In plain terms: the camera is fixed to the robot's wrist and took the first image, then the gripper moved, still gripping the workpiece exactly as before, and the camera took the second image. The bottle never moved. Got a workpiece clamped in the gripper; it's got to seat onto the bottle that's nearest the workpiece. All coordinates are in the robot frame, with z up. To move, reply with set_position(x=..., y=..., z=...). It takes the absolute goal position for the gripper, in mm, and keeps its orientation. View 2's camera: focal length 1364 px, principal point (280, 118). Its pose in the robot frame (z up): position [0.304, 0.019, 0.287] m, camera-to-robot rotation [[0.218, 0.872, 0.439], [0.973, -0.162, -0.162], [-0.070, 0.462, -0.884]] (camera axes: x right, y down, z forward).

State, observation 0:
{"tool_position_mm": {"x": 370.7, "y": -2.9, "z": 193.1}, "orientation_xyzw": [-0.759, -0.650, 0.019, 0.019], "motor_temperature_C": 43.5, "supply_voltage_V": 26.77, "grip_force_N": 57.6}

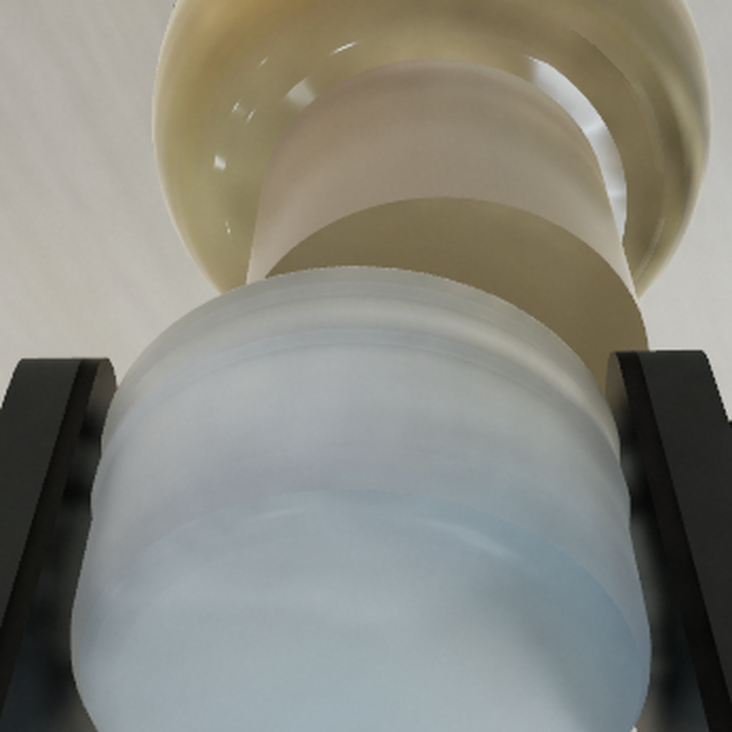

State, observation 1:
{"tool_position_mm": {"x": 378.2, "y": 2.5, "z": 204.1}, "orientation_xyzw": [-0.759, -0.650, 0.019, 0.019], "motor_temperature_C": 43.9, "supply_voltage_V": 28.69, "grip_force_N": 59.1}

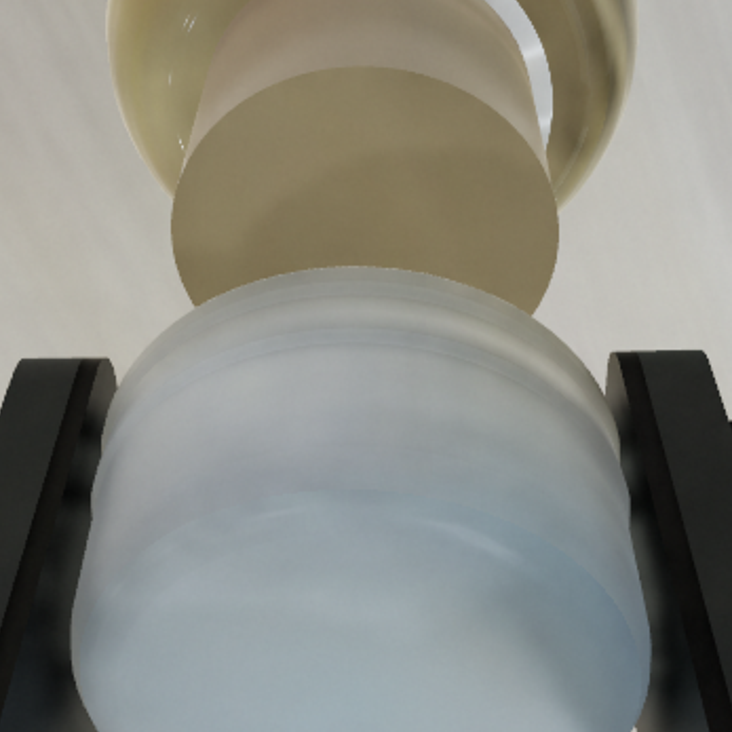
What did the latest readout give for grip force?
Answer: 59.1 N
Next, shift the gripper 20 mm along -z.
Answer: set_position(x=378.2, y=2.5, z=184.1)
